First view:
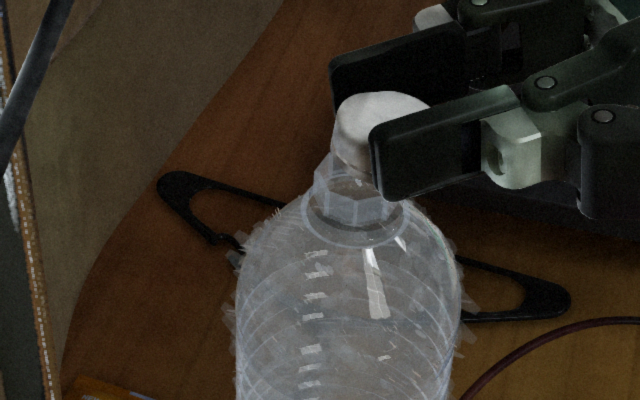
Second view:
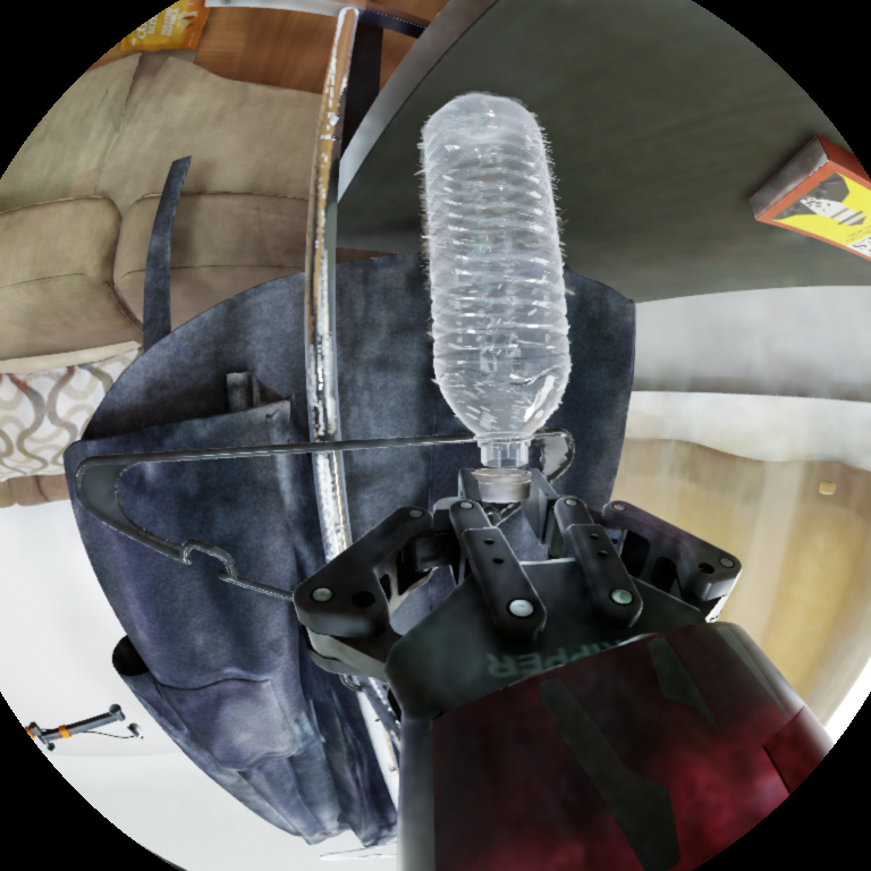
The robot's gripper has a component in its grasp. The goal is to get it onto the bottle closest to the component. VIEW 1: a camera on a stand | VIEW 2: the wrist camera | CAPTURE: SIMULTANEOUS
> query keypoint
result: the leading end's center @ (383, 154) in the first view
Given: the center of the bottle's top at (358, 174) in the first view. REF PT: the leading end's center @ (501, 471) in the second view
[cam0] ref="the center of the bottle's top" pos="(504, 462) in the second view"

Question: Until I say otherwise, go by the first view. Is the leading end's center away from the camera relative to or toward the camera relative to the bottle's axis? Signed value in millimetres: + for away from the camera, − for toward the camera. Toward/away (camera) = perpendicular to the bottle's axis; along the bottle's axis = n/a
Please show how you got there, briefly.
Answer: The first view: leading end at (383, 154), bottle at (358, 174)
The second view: leading end at (501, 471), bottle at (504, 462)
Let g be the gap along the axis, d the offset away from the first view's camera, and s the offset to the right in the first view
s ≈ 6.2 mm
In the first view it looks 5.9 mm out along the axis: 0.75 g + 0.66 d - 0.01 s = 5.9
In the second view it looks -1.5 mm across the axis (right is positive): -0.82 d + 0.57 s = -1.5
Solving: g = 2.5 mm, d = 6.1 mm
Answer: 6.1

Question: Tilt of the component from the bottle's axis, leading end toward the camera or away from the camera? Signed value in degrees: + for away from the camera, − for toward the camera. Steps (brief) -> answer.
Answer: Leading end at (383, 154)
10 mm back along its center line: (389, 123)
If it were straight, that would be at (386, 125)
The difference has a component of 1.9 px away from the camera
At about 2.41 px/mm, that's 1.9 / 2.41 = 0.8 mm
Its tail end leans asin(0.8 / 10) = 5° that way, so its leading end points toward the camera
Answer: -5

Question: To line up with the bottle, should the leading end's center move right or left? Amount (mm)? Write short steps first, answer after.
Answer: Leading end at (383, 154), bottle at (358, 174)
Gap along the axis ≈ 2.6 mm
Pushed straight on, it lands at (382, 161)
Its miss has a component of 23.3 px right
Scale that way ≈ 3.78 px/mm
Offset = 23.3 / 3.78 = 6.2 mm
Answer: Left, 6.2 mm
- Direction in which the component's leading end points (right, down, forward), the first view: [-0.12, 0.78, 0.61]
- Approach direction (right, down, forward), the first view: [-0.04, 0.74, 0.67]
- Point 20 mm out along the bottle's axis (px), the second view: (504, 501)
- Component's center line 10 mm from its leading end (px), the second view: (500, 492)
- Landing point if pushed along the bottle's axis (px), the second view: (501, 466)
